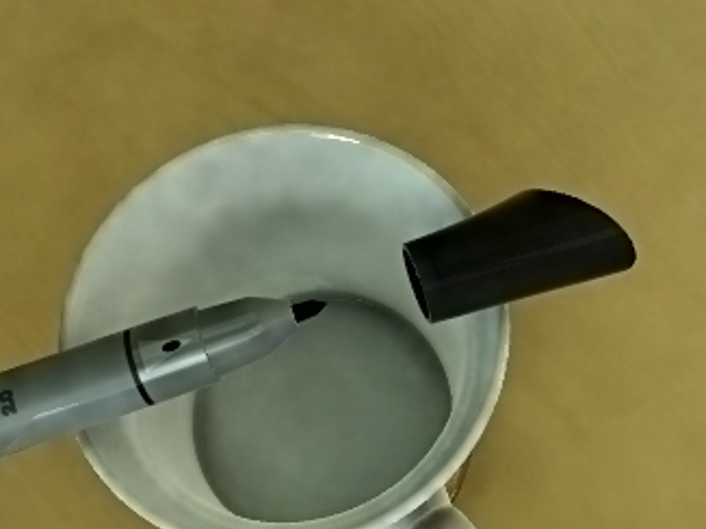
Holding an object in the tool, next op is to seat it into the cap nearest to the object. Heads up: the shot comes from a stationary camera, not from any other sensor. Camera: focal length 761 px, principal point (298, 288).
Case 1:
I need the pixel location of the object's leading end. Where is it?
(329, 302)

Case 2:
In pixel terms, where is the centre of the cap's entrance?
(416, 284)

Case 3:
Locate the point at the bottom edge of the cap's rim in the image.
(428, 319)

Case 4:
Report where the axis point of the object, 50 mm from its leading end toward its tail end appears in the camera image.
(77, 388)

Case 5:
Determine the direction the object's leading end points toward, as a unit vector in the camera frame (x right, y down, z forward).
[0.95, -0.32, 0.00]

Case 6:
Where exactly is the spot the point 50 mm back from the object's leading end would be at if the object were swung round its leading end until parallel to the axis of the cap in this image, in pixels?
(78, 383)

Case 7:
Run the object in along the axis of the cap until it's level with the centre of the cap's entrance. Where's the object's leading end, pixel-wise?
(413, 275)

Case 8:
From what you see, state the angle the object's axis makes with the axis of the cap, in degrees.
2 degrees
